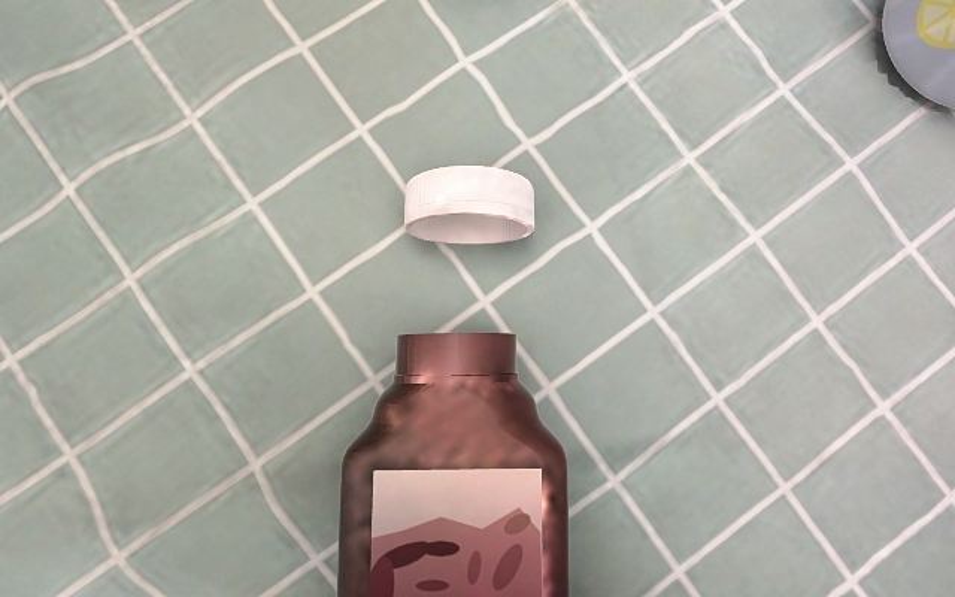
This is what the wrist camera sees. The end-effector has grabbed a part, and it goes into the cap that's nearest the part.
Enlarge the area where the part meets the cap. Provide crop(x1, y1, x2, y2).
crop(300, 67, 830, 597)
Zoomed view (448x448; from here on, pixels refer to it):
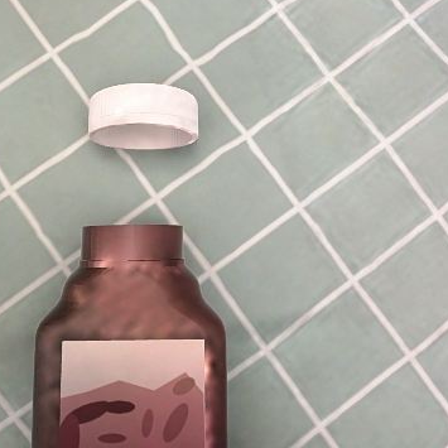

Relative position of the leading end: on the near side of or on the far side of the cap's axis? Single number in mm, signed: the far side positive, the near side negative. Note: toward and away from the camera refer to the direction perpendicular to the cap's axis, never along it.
-2.4

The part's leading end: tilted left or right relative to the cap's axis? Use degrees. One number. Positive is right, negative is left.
-1

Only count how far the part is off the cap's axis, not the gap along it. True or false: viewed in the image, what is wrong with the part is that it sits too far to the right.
False

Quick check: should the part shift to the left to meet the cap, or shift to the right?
It should shift to the right.

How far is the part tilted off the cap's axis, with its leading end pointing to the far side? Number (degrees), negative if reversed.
+1

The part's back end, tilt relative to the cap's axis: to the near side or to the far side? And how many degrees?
1° to the near side

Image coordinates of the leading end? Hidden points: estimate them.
(132, 226)

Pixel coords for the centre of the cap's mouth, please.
(143, 138)

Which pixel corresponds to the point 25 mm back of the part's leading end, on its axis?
(132, 297)

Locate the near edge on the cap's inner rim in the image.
(144, 124)

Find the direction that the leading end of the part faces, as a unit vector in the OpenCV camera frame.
[-0.01, -0.99, 0.12]

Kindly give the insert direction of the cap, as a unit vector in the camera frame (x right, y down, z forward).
[0.01, -1.00, 0.10]

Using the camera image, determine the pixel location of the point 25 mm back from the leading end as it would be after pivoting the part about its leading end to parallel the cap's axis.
(131, 297)

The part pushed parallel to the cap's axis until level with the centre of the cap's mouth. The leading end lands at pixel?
(133, 136)
